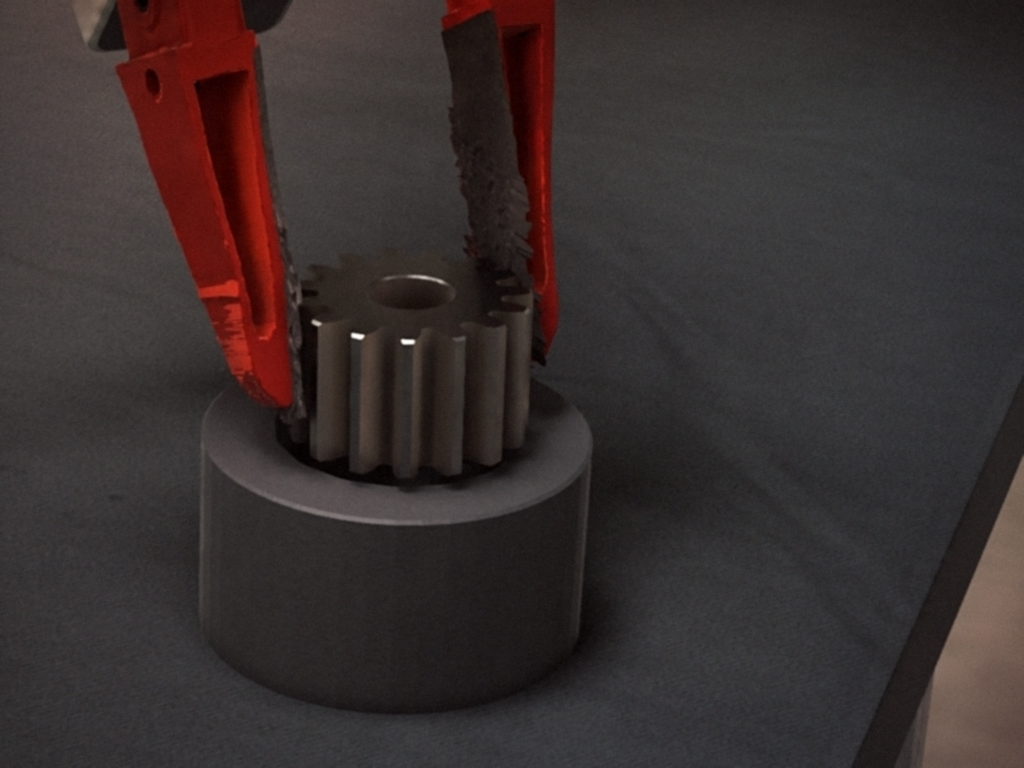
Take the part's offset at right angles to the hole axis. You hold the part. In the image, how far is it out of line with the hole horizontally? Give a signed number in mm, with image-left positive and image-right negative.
-1.6 mm
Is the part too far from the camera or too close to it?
Too close to the camera, by 3.0 mm.
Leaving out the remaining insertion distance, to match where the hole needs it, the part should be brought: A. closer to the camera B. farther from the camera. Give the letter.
B
